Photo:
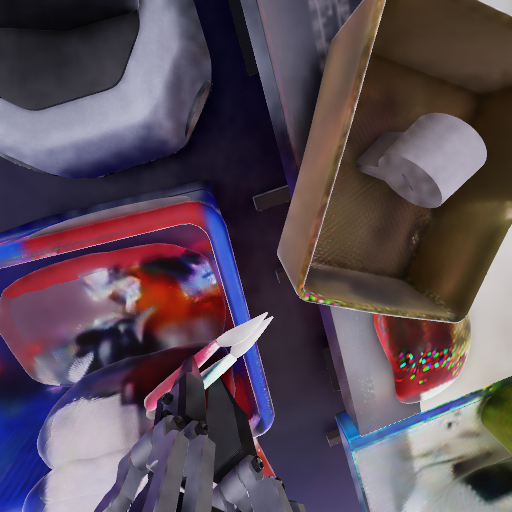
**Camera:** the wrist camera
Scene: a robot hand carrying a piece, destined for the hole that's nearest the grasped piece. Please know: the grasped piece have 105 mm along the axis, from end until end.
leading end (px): [270, 314]
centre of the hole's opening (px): [407, 182]
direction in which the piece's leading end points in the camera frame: [0.74, -0.66, -0.13]
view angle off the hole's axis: 66°
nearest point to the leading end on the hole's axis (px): [269, 316]
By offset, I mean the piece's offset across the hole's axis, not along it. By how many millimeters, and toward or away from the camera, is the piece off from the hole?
5 mm away from the camera.
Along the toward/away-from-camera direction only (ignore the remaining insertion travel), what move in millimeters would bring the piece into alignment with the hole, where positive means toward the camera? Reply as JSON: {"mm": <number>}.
{"mm": 5}
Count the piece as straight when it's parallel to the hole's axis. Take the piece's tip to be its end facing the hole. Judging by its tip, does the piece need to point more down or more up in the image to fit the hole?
up
